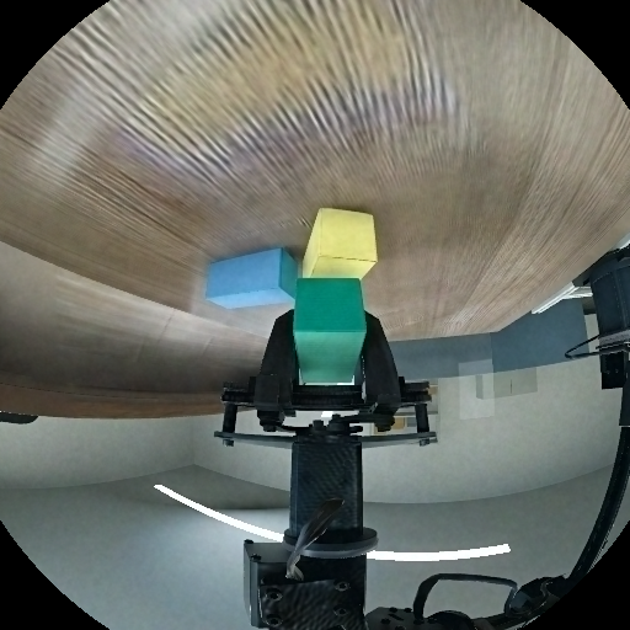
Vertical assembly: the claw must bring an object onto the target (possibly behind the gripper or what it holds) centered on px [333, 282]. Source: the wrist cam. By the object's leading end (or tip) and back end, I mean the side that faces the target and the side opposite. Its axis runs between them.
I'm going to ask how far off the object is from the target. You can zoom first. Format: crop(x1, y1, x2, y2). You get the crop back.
crop(250, 240, 410, 400)
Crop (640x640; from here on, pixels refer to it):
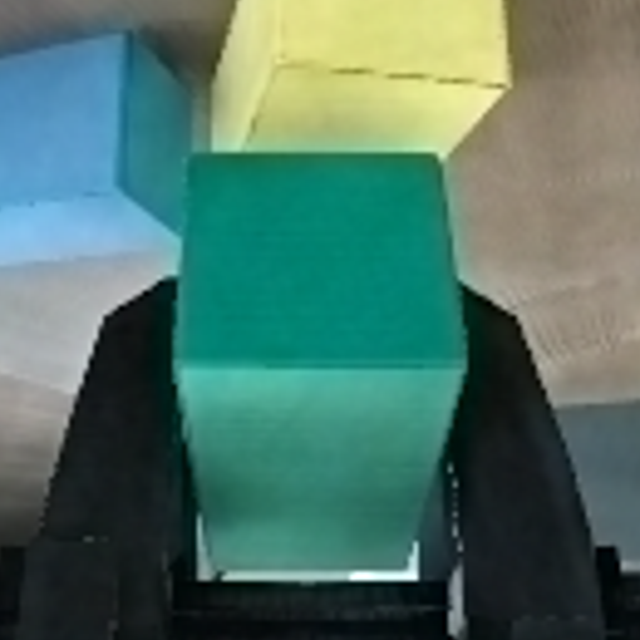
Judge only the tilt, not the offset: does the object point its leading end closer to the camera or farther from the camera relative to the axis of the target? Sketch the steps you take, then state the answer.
If it were straight, the object would be seen about 75° from end-on
It's seen about 55° from end-on
Its back end leans 75 - 55 = 20° closer to the camera, so its leading end points farther from the camera
So: farther
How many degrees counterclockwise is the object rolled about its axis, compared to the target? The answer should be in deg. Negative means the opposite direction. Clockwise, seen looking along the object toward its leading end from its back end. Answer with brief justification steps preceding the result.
Across its leading end, its midline runs from (203, 299) to (417, 299)
Matched to the target, that would run from (203, 286) to (413, 311)
So it's rolled about 11° counterclockwise
So: 11
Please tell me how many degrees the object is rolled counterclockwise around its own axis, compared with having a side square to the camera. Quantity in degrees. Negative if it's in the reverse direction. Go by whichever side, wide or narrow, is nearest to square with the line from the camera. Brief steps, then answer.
Across its leading end, its midline runs from (203, 299) to (417, 299)
Square to the camera, that would run from (203, 300) to (418, 298)
So it's rolled about 1° clockwise
So: -1
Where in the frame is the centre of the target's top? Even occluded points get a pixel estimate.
(335, 171)
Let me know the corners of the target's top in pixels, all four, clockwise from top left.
(273, 61), (517, 86), (375, 242), (205, 232)
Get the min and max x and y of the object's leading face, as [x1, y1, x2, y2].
[184, 147, 443, 406]
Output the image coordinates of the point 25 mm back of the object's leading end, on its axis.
(312, 465)
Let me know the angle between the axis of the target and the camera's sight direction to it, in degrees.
68°
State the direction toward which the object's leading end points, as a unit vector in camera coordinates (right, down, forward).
[0.02, -0.82, 0.57]
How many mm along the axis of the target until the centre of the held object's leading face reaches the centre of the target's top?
17.9 mm
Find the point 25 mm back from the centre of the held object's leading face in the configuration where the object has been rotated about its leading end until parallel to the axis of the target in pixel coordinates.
(312, 483)
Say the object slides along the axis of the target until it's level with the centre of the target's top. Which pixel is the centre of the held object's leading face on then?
(309, 176)
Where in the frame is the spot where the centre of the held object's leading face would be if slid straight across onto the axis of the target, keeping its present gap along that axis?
(337, 295)
